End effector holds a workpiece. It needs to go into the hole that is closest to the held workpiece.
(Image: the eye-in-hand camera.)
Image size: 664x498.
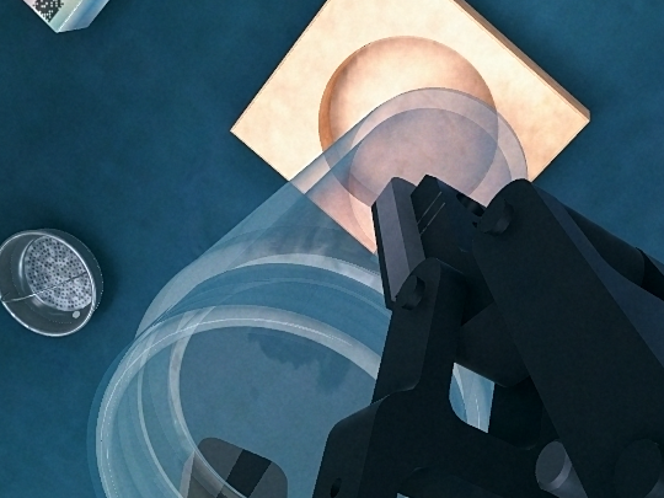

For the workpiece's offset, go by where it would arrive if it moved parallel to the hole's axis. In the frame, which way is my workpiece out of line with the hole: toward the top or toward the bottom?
bottom
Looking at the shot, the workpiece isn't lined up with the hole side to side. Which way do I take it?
Left
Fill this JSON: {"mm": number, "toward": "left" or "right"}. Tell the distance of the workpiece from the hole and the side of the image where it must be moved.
{"mm": 14, "toward": "left"}
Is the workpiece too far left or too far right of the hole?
right
